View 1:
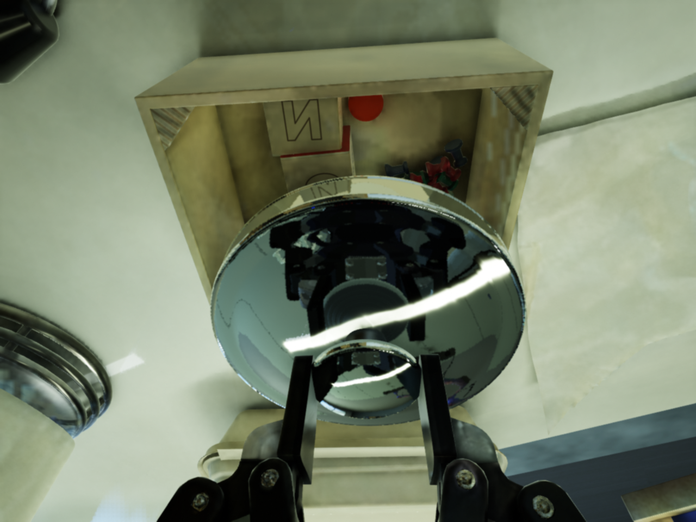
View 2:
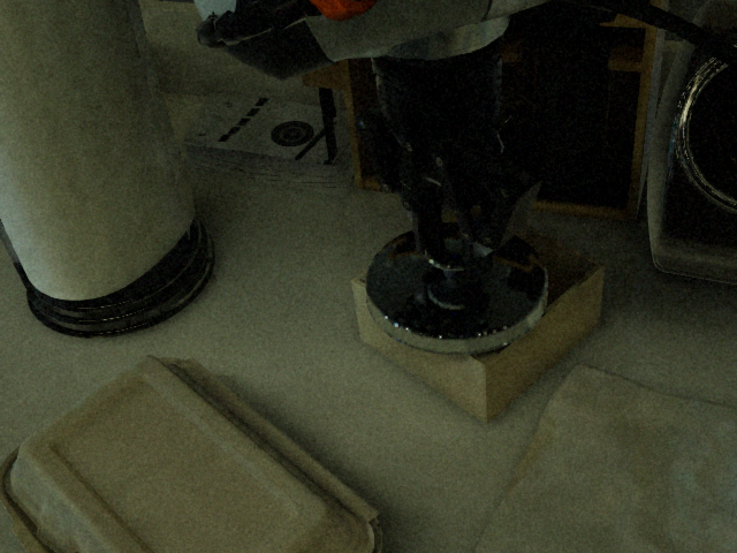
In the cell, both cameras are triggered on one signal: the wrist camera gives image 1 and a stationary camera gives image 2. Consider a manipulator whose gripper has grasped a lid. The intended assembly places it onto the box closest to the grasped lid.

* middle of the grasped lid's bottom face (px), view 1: (365, 311)
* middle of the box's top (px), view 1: (348, 254)
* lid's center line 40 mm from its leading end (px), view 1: (365, 385)
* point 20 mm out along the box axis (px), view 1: (347, 286)
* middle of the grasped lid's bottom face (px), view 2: (456, 292)
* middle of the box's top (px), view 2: (476, 272)
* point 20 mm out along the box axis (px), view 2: (476, 251)
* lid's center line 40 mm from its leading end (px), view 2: (455, 247)
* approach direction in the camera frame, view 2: [0.10, 0.74, 0.67]
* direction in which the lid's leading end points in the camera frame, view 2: [0.07, 0.77, 0.63]
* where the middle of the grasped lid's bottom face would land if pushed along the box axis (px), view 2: (456, 296)
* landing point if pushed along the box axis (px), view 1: (365, 305)

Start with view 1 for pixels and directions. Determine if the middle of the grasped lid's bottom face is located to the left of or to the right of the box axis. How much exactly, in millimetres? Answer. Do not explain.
right, 7.0 mm

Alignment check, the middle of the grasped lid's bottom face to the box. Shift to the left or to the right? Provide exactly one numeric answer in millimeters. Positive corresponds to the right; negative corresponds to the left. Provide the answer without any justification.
-7.0

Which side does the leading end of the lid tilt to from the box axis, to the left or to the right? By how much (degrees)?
right, 1 deg

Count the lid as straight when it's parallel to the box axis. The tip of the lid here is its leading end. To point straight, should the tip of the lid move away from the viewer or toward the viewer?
toward

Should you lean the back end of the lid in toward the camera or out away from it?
away

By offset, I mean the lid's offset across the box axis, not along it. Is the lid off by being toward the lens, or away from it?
Away from the lens, 28.5 mm.

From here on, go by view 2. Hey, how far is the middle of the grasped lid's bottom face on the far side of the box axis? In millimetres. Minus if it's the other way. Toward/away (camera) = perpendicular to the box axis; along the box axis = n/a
-25.0

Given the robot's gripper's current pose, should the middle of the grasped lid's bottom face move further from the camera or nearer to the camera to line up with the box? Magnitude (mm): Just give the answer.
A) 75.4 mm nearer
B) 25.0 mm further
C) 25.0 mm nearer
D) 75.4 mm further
B
